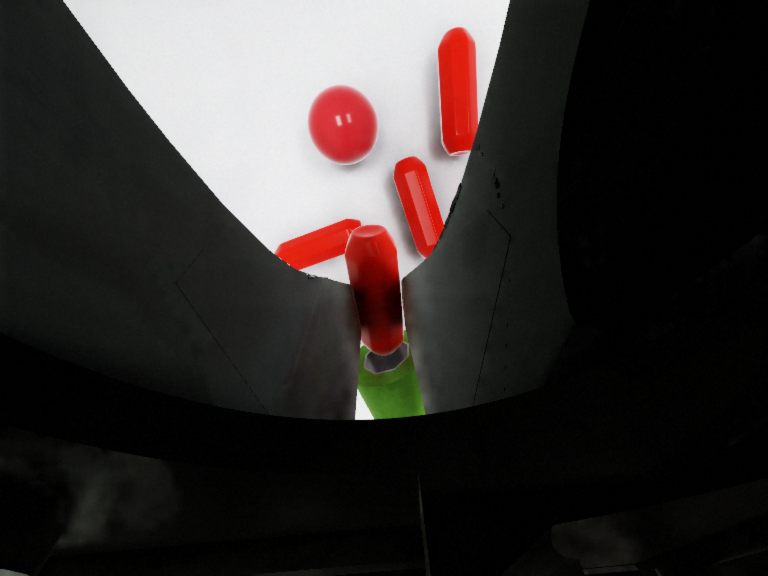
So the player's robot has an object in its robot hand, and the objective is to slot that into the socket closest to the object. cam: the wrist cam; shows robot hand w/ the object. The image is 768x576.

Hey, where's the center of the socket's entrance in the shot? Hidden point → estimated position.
x=386, y=355

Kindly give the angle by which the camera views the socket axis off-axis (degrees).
54°

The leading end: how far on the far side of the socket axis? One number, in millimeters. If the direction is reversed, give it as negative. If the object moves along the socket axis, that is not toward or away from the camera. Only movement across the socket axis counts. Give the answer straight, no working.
3.5

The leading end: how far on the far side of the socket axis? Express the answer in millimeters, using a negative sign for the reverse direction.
3.5

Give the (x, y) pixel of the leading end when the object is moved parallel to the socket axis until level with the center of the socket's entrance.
x=386, y=349

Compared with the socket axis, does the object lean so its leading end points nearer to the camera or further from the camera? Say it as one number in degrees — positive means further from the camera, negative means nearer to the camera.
13

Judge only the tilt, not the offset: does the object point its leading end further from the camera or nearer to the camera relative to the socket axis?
Further

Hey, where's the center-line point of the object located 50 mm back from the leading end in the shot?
x=369, y=236

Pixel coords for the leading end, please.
x=384, y=345

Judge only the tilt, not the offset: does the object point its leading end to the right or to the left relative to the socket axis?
Left

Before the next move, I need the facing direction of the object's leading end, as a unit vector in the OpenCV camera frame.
[0.10, 0.82, 0.57]

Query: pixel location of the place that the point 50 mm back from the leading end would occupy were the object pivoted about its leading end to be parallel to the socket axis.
x=333, y=236
